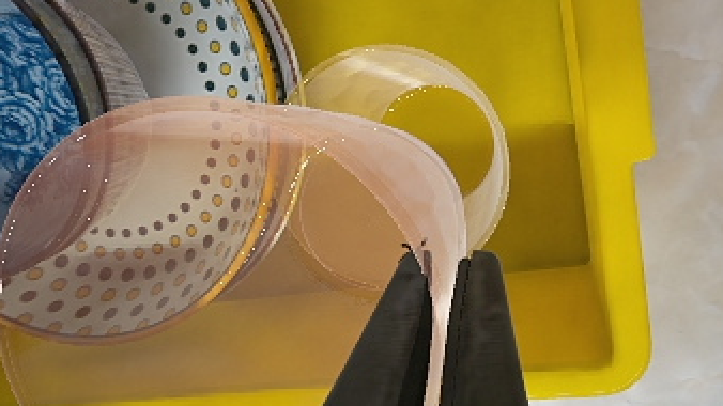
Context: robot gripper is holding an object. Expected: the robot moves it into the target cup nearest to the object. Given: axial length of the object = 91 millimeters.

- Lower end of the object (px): [374, 215]
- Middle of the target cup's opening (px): [385, 170]
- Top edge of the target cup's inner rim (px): [382, 49]
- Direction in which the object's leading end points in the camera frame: [0.12, -0.16, 0.98]
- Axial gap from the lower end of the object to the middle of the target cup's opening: 0.28 cm
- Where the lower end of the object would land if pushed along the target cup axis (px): [377, 213]
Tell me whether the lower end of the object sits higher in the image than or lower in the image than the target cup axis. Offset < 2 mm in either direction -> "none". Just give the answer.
Lower
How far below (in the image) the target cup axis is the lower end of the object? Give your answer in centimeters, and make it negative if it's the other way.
1.52
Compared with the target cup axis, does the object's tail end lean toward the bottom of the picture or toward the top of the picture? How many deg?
Down, 1°
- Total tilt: 1°
